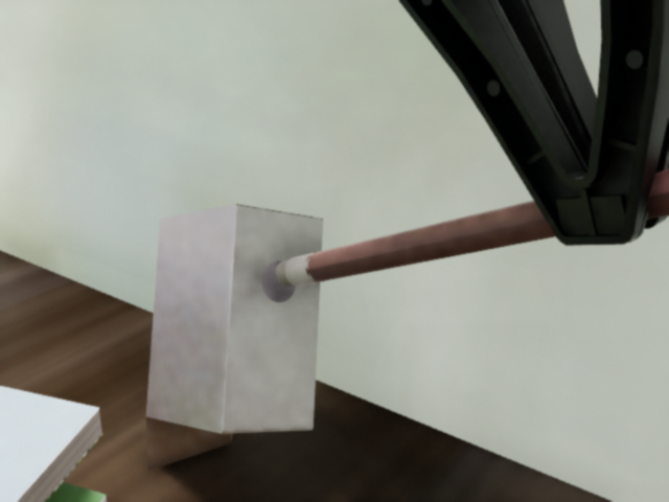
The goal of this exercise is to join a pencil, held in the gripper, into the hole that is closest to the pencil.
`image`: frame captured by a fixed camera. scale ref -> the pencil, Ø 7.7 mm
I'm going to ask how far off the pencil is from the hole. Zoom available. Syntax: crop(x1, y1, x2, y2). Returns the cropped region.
crop(210, 190, 380, 360)
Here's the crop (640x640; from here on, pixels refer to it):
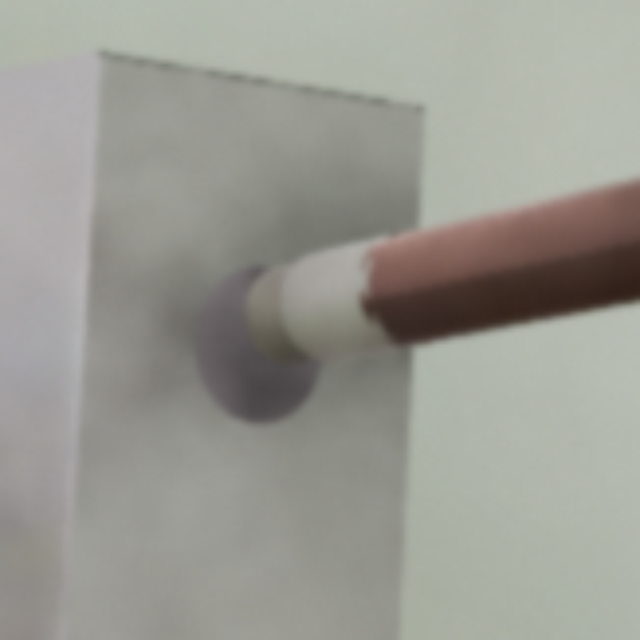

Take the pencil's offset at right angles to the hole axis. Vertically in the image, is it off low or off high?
High

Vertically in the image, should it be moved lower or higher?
Lower

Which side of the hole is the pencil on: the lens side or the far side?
the lens side

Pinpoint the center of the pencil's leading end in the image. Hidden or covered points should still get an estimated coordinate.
[278, 317]

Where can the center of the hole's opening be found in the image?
[259, 345]

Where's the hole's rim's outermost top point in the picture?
[255, 265]

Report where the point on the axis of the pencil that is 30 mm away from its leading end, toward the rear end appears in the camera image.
[545, 259]

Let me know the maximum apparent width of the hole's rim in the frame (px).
159 px

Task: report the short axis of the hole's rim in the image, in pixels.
129 px

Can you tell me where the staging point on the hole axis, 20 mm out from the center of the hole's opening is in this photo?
[429, 336]

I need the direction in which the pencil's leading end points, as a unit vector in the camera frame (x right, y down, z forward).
[-0.61, 0.14, 0.78]

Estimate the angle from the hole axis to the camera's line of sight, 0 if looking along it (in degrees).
35 degrees

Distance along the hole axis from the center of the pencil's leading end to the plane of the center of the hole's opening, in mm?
5.1 mm

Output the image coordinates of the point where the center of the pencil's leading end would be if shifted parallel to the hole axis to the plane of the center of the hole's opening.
[237, 320]

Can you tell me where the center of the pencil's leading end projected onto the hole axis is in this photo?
[300, 342]

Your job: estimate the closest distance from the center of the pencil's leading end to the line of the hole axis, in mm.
2.6 mm
